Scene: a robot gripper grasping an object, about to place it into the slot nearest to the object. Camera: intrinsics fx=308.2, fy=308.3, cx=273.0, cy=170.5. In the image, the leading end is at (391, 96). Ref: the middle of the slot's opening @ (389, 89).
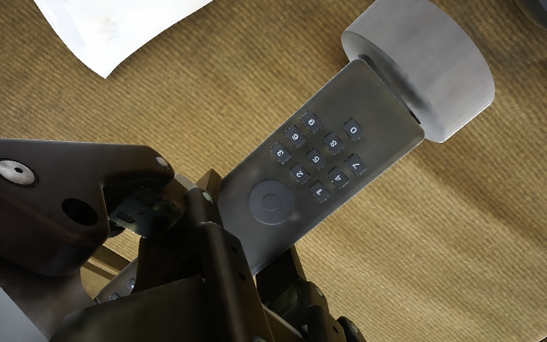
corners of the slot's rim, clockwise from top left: (355, 54), (367, 53), (423, 125), (407, 119)
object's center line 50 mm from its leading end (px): (303, 171)
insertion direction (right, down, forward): [0.73, -0.66, -0.21]
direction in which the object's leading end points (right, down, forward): [0.74, -0.65, -0.21]
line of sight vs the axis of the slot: 78°
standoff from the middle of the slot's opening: 6.8 mm
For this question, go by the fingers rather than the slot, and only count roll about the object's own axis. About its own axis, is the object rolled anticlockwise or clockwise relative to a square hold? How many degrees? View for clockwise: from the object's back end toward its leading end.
anticlockwise, 13°
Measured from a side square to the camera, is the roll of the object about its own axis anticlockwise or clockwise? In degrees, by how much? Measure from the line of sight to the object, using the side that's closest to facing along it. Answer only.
clockwise, 7°
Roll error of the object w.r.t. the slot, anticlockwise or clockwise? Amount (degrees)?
anticlockwise, 12°
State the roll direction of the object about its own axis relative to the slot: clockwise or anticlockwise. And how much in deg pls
anticlockwise, 12°
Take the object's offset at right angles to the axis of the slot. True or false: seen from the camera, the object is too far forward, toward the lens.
True
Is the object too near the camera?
Yes
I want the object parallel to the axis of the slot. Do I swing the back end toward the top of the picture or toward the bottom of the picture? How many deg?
down, 1°
